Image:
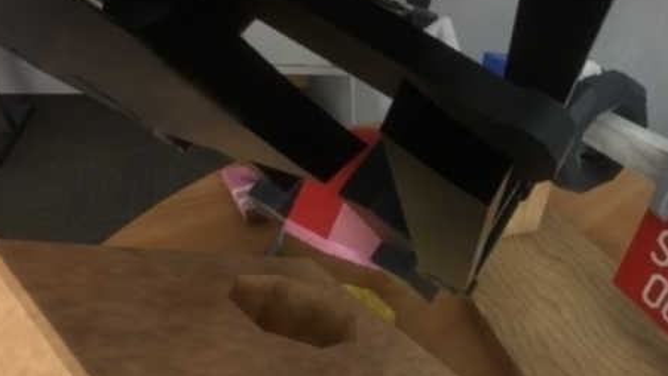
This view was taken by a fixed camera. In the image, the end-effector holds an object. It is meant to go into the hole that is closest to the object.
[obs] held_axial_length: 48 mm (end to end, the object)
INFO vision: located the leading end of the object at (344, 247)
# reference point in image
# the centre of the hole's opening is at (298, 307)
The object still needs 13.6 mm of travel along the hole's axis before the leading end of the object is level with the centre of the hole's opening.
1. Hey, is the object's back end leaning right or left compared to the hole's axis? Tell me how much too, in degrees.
Left, 5 degrees

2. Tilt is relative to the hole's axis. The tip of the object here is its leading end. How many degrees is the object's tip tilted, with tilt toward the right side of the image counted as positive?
5°

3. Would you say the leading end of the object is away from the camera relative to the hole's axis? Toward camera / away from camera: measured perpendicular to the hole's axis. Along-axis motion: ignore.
Yes

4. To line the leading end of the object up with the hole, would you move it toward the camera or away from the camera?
Toward

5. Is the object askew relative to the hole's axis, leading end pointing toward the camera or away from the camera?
Toward

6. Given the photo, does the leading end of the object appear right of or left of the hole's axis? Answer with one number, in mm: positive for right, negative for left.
1.8

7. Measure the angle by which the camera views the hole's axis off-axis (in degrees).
65 degrees

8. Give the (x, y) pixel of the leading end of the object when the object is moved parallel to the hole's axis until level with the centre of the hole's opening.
(309, 308)
